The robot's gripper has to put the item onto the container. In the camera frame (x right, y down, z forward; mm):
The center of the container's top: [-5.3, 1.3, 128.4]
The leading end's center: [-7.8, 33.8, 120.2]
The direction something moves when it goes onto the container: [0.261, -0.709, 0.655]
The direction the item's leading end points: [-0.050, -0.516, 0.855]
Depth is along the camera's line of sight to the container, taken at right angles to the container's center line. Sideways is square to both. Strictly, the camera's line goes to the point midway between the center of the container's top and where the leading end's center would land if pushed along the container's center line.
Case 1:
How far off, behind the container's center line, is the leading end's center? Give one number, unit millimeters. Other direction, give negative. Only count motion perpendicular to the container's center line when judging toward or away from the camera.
14.3
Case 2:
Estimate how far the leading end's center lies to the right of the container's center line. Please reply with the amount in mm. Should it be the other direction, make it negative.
8.9
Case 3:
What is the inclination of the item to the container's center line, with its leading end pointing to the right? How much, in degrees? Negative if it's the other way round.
-13
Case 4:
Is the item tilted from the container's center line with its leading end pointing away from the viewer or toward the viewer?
away
